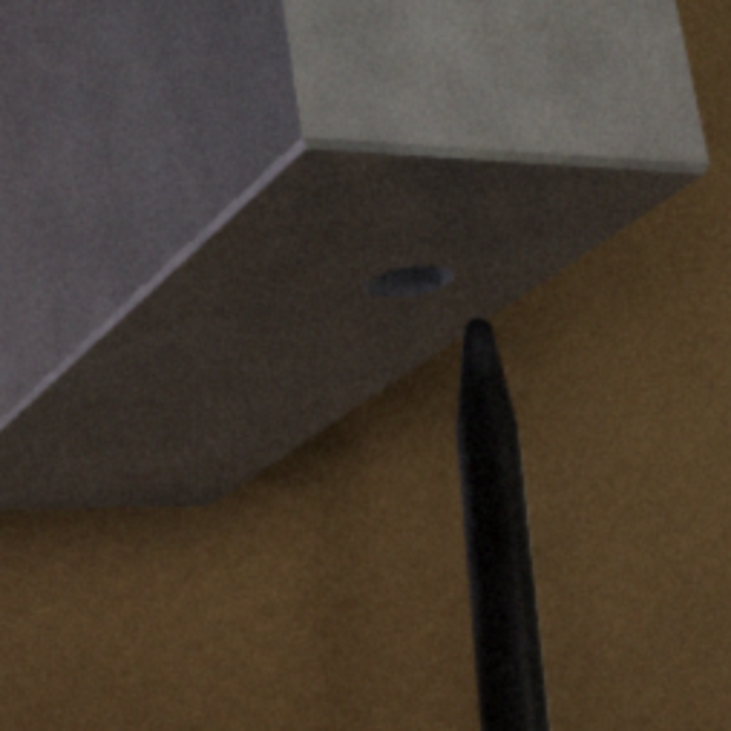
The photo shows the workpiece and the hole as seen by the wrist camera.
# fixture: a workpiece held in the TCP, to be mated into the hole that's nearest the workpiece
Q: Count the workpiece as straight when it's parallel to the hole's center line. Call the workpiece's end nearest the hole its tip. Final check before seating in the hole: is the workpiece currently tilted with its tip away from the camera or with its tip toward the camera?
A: It is tilted with its tip 7° away from the camera.

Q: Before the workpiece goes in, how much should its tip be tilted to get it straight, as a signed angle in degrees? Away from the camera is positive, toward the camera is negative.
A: -7°

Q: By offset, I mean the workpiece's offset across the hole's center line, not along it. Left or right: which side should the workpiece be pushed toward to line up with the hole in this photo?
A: left

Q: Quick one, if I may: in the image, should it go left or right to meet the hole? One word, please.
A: left

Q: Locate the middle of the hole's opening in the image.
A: (408, 282)

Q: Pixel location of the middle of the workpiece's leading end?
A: (477, 319)

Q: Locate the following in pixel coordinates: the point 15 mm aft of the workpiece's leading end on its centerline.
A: (494, 507)

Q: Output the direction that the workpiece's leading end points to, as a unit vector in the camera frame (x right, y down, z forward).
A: [-0.06, -0.90, 0.42]

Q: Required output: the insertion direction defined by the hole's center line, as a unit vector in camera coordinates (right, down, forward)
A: [-0.14, -0.94, 0.32]

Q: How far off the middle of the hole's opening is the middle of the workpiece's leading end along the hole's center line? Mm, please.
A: 3.7 mm

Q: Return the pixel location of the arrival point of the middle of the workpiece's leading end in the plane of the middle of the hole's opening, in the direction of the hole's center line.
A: (469, 273)
